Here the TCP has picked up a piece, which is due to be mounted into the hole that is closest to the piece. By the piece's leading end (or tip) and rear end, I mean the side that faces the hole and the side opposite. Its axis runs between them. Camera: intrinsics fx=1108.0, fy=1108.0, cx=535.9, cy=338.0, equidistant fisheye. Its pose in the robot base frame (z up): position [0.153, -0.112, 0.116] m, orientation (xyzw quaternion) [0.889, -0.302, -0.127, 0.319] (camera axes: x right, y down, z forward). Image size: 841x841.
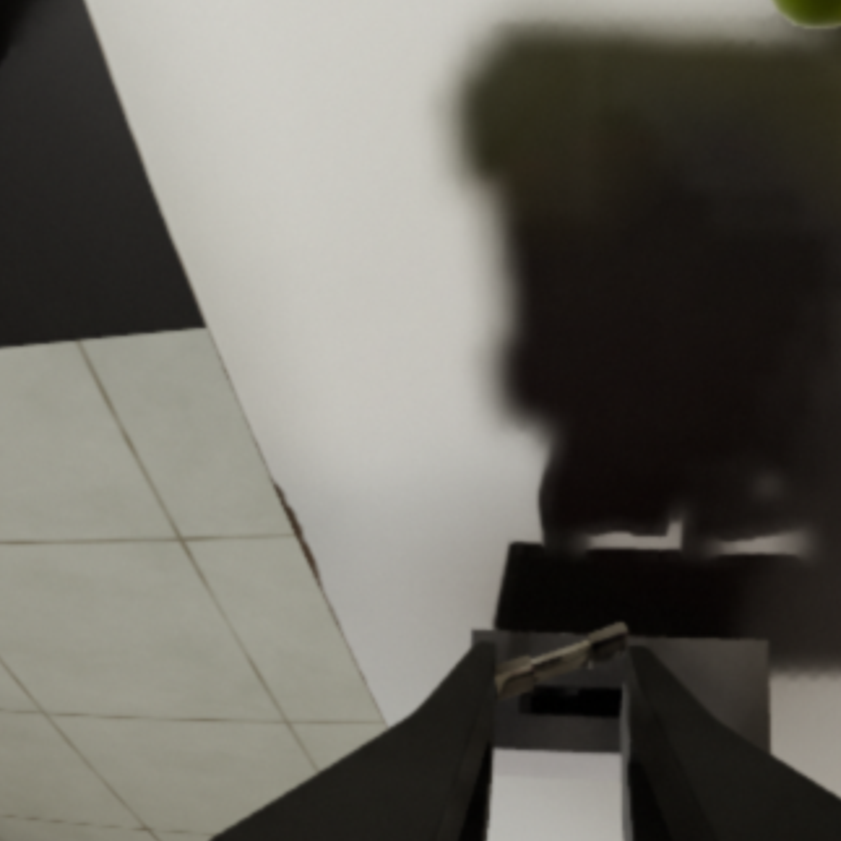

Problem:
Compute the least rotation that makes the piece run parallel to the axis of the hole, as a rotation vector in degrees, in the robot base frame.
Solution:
[5, -4, 0]

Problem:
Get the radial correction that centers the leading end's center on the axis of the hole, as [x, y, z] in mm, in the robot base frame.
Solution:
[4.6, -5.3, 3.0]

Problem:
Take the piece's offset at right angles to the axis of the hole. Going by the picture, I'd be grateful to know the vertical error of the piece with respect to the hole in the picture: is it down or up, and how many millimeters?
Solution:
Up, 3.5 mm

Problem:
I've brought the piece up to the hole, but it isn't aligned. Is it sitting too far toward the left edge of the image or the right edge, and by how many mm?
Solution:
The left edge, 6.8 mm

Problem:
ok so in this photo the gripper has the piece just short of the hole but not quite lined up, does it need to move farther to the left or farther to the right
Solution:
farther to the right

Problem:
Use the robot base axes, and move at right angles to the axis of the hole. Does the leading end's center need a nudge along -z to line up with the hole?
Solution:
no

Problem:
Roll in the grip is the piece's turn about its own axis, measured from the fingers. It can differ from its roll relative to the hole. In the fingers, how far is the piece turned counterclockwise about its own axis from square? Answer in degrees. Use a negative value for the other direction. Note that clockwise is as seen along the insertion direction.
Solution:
23

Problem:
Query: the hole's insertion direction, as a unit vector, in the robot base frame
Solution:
[-0.62, -0.72, -0.32]

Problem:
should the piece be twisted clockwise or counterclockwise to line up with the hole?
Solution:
clockwise

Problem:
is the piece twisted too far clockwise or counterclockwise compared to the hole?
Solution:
counterclockwise

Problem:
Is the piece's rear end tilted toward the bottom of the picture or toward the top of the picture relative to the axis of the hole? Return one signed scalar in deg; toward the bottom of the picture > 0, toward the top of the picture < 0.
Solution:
-6

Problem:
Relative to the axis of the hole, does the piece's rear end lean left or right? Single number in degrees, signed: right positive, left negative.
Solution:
0
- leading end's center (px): (557, 675)
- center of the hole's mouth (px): (600, 702)
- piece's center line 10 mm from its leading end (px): (560, 651)
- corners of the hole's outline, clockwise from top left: (531, 686), (670, 691), (669, 717), (530, 712)
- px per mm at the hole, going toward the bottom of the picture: 6.2
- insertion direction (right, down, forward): [-0.03, 0.52, 0.86]
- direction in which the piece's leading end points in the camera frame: [-0.03, 0.61, 0.79]
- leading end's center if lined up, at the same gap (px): (602, 697)
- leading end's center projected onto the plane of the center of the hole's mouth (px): (556, 680)
